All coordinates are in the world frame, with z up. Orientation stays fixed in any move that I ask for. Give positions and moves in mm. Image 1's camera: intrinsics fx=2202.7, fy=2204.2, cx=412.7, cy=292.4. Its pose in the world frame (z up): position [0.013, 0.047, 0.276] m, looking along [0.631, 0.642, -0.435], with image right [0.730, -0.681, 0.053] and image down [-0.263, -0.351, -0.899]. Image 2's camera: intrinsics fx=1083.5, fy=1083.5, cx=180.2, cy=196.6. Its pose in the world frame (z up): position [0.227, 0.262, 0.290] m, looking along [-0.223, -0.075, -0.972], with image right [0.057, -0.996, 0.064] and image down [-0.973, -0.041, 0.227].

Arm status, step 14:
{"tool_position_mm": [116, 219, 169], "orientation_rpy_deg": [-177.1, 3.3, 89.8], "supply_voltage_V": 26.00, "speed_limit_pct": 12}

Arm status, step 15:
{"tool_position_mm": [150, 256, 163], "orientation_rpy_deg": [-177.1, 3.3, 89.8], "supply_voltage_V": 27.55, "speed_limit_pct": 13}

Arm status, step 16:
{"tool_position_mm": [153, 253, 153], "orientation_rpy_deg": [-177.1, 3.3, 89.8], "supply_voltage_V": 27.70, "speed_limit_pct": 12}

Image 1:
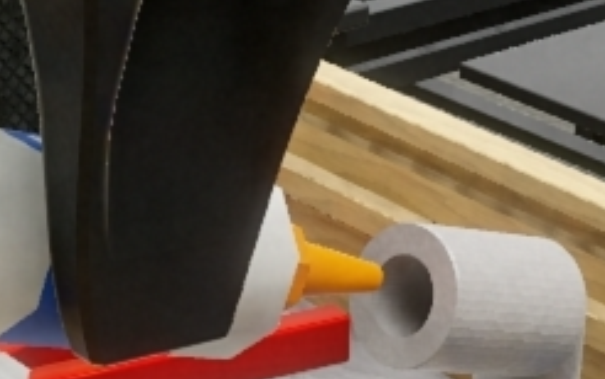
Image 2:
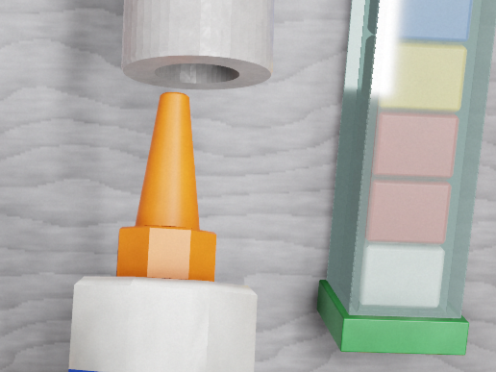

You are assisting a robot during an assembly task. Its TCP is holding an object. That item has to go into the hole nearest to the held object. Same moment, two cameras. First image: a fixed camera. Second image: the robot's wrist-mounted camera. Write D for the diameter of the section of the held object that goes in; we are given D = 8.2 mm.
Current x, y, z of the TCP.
[153, 253, 153]
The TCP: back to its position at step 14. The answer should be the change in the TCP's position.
[-37, -34, 16]
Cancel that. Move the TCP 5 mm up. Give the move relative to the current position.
[0, 0, 5]
